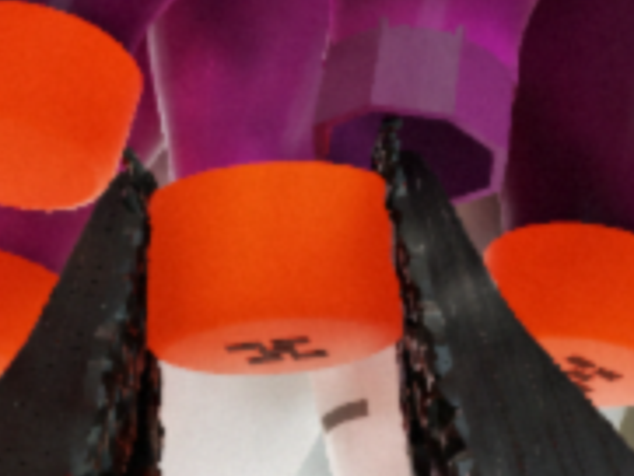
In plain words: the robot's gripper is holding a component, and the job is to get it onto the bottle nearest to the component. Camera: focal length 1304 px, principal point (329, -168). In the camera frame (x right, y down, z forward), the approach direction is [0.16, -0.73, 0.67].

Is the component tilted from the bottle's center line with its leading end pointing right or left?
Left
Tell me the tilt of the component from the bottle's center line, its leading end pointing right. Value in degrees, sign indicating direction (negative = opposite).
-14
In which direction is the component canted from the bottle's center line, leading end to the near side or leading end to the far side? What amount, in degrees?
Near side, 8 degrees
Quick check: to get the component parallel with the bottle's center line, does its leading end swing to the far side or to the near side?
Far side
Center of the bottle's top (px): (408, 159)
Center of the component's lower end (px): (270, 207)
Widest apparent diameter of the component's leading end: 259 px
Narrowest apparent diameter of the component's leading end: 84 px
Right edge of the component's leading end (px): (398, 200)
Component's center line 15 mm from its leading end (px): (277, 341)
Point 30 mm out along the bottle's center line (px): (375, 414)
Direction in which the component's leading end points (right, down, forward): [-0.07, -0.83, 0.56]
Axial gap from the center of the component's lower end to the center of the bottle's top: 8.8 mm
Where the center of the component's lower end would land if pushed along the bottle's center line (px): (284, 141)
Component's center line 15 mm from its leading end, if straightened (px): (245, 333)
